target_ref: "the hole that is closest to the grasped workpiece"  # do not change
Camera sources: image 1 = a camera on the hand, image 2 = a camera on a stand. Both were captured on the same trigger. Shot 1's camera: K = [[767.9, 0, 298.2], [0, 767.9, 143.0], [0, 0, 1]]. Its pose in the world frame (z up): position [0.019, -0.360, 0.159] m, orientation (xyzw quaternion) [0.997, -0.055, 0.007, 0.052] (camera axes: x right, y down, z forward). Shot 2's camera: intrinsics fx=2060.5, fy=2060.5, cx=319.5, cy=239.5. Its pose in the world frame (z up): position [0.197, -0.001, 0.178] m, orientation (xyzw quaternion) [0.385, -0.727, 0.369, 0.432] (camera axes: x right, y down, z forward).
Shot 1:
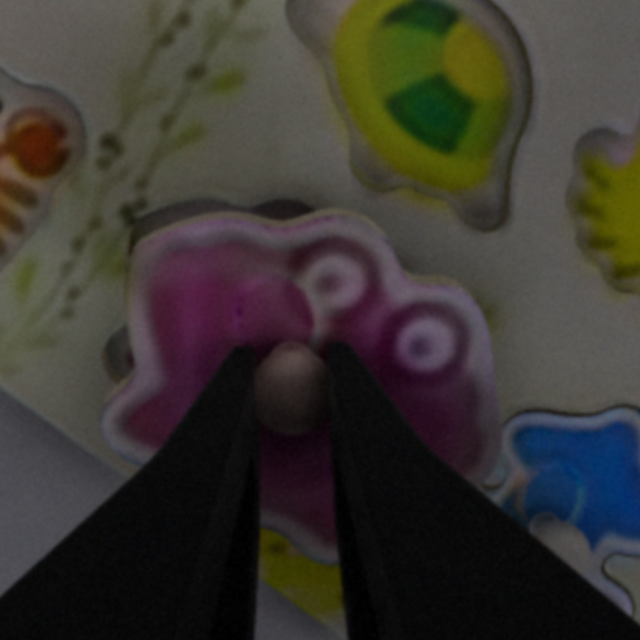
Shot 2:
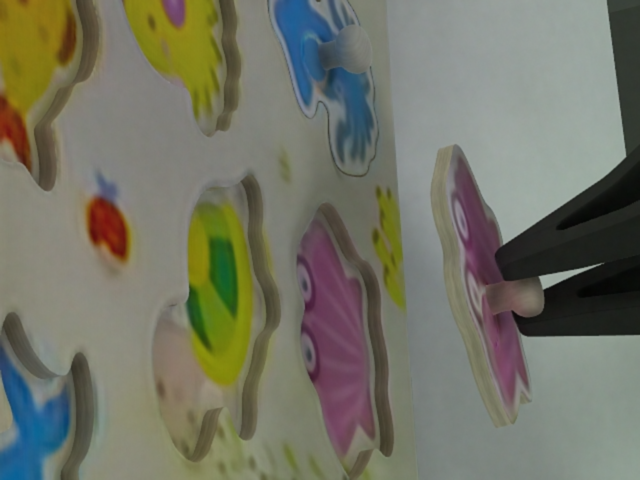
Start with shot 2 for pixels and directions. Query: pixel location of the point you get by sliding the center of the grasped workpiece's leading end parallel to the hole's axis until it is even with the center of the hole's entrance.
(327,319)
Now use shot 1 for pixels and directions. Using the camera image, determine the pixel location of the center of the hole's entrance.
(261,330)
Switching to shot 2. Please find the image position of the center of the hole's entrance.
(344,341)
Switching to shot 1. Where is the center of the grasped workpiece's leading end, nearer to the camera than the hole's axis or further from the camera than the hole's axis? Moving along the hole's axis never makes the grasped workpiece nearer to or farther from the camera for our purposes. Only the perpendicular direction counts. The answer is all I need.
nearer
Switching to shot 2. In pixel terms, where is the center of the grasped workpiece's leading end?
(473,289)
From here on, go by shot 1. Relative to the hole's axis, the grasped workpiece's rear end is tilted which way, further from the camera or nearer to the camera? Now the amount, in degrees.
further, 5 deg
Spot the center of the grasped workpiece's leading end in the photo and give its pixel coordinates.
(304,372)
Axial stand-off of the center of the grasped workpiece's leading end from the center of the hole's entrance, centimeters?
3.6 cm
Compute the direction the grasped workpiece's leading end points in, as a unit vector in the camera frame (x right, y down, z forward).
[-0.04, -0.19, 0.98]
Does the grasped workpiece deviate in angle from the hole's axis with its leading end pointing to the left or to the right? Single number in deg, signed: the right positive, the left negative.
-1
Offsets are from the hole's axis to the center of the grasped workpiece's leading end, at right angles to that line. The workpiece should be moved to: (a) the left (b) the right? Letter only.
a
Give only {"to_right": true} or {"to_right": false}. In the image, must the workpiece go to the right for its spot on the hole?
{"to_right": false}
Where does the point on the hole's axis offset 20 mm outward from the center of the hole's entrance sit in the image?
(257,368)
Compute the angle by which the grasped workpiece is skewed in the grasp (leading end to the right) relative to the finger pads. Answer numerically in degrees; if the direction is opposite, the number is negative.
-1
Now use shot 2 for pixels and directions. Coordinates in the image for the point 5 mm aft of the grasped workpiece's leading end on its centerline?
(494,284)
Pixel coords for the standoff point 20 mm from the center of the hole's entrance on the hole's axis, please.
(423,325)
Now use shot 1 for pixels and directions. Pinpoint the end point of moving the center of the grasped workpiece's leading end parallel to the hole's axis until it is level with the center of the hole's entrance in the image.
(299,302)
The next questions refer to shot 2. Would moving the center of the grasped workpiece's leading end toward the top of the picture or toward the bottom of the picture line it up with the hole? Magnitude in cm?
down, 0.6 cm
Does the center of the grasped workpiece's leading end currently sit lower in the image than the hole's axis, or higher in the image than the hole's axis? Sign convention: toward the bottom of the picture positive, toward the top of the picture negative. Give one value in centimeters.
-0.6
